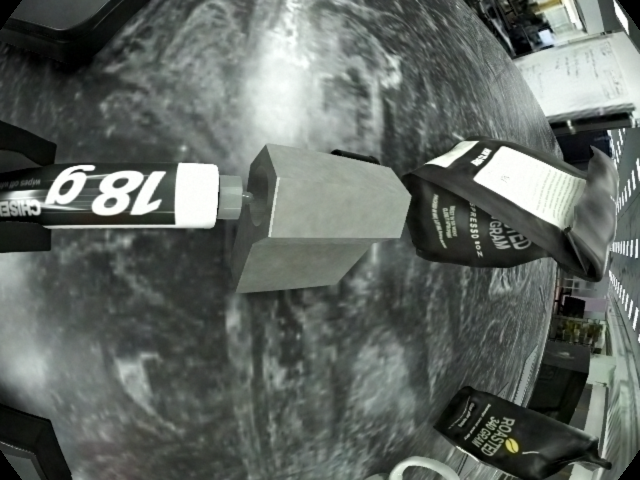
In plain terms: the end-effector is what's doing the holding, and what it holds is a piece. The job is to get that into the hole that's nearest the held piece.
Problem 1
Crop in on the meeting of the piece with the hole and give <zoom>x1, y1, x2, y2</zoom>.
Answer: <zoom>40, 10, 380, 350</zoom>
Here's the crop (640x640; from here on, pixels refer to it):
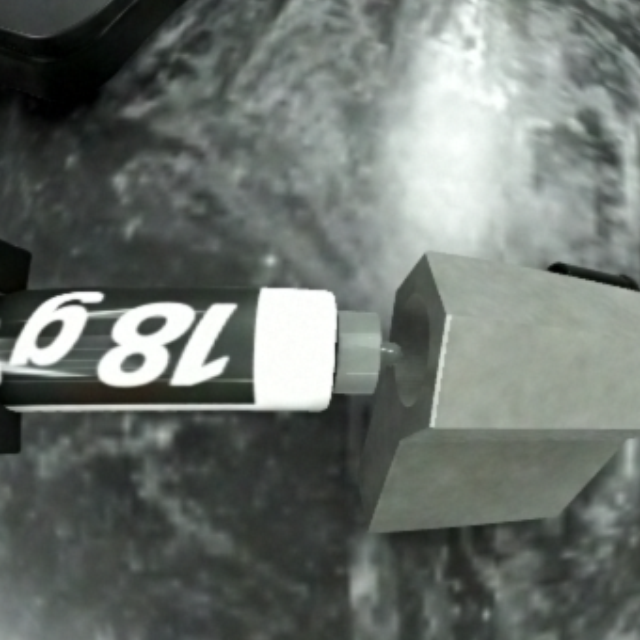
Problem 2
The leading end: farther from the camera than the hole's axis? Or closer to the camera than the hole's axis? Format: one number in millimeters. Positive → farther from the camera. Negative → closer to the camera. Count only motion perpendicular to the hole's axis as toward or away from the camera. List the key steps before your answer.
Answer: Leading end at (401, 354), hole at (409, 349)
Gap along the axis ≈ 2.6 mm
Pushed straight in, it lands at (417, 355)
Its miss has a component of 7.8 px closer to the camera
Scale that way ≈ 1.91 px/mm
Offset = 7.8 / 1.91 = 4.1 mm
Final answer: -4.1
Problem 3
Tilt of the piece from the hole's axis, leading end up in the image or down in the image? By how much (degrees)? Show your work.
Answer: Leading end at (401, 354)
50 mm back along its center line: (81, 350)
If it were straight, that would be at (75, 346)
The difference has a component of 4.0 px down in the image
At about 7.14 px/mm, that's 4.0 / 7.14 = 0.6 mm
Its back end leans asin(0.6 / 50) = 1° that way, so its leading end points up in the image
Final answer: Up, 1°
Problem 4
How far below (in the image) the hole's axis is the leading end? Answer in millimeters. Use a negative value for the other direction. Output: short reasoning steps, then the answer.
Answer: Leading end at (401, 354), hole at (409, 349)
Gap along the axis ≈ 2.6 mm
Pushed straight in, it lands at (417, 355)
Its miss has a component of 5.2 px down in the image
Scale that way ≈ 6.31 px/mm
Offset = 5.2 / 6.31 = 0.8 mm
Final answer: 0.8
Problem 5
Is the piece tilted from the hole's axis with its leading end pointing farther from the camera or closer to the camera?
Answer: Closer
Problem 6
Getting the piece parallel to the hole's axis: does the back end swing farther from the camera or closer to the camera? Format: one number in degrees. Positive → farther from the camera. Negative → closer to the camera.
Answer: -3
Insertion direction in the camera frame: [0.86, 0.00, 0.52]
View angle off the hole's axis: 73°
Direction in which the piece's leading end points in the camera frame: [0.88, 0.00, 0.47]
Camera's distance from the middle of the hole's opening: 8.1 cm
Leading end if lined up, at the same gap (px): (394, 348)
